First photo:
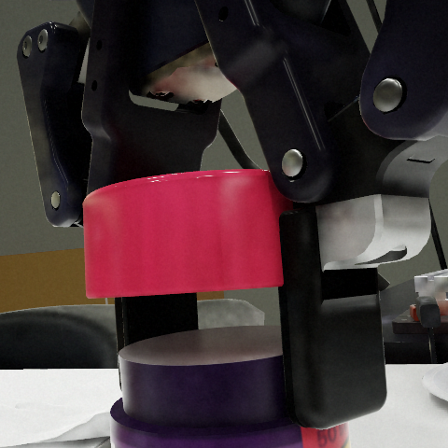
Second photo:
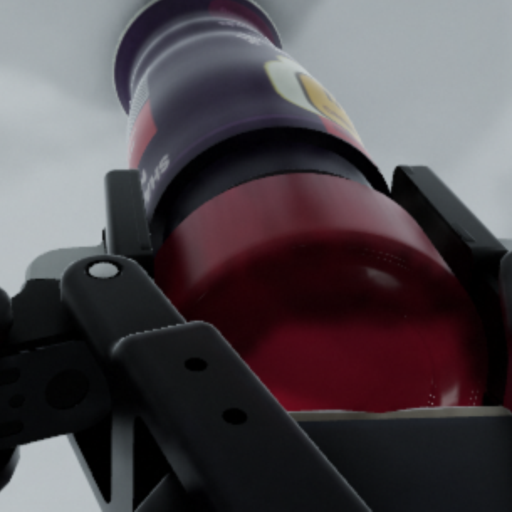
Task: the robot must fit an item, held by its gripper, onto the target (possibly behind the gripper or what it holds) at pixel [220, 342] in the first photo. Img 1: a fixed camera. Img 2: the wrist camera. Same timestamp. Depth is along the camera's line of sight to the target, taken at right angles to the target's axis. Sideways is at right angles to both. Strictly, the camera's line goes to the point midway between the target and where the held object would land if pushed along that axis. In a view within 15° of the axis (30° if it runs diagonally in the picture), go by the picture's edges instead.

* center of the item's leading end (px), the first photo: [208, 289]
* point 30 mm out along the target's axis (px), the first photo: [207, 197]
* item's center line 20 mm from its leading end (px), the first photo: [202, 194]
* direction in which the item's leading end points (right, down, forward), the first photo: [0.07, 1.00, -0.06]
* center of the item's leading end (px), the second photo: [290, 312]
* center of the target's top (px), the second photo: [286, 274]
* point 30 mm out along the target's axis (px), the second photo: [335, 388]
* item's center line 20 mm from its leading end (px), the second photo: [319, 386]
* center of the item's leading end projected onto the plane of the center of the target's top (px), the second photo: [275, 275]
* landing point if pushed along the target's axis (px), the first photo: [213, 341]

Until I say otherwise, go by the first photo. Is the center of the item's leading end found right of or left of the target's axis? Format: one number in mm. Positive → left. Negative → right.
1.4

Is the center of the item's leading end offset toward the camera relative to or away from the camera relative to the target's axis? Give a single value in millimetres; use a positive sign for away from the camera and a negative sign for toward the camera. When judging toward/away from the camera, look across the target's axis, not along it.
1.3

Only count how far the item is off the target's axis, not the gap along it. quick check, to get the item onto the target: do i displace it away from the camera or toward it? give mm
toward the camera, 1.3 mm

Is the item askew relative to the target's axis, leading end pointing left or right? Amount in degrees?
left, 1 degree

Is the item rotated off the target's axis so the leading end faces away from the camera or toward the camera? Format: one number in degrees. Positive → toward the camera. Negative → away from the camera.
4

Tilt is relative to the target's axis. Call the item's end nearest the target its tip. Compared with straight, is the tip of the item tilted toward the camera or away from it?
The tip is tilted 4° toward the camera.
